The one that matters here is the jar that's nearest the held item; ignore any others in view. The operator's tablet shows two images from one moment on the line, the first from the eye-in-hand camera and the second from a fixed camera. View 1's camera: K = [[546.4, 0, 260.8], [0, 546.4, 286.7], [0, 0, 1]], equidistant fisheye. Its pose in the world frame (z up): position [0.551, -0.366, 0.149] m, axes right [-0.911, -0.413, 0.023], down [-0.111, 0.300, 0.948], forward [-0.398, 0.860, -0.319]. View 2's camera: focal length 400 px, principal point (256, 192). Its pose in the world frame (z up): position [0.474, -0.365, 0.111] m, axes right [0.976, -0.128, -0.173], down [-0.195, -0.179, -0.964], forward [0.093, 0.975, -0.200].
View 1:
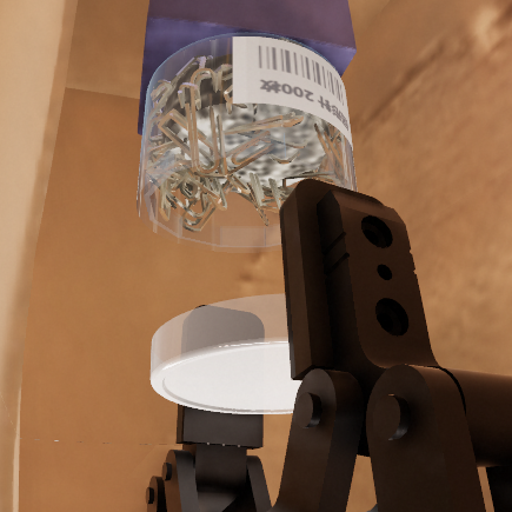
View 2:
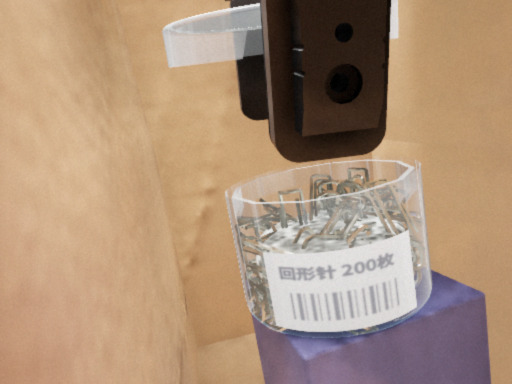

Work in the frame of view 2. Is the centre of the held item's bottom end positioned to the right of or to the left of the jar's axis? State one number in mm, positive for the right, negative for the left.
-5
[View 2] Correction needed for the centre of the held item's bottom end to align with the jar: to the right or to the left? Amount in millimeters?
right, 5 mm
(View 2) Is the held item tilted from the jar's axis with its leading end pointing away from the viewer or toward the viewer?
away
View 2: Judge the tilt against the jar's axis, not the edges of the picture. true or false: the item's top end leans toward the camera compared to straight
true
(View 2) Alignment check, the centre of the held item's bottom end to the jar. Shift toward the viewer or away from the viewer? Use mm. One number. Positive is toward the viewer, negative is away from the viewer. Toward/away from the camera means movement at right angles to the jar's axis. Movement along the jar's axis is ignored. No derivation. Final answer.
-5
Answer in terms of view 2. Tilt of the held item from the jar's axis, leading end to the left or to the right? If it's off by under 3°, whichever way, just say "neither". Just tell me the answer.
left
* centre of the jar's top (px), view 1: (247, 208)
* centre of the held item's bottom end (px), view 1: (280, 347)
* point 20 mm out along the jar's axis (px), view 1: (248, 286)
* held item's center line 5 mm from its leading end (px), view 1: (282, 369)
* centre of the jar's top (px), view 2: (318, 178)
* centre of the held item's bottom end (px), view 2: (280, 53)
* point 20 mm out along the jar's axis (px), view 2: (308, 107)
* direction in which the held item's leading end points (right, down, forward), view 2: [0.12, 0.94, 0.31]
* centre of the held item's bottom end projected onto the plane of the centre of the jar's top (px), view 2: (300, 184)
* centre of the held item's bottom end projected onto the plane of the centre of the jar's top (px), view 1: (275, 207)
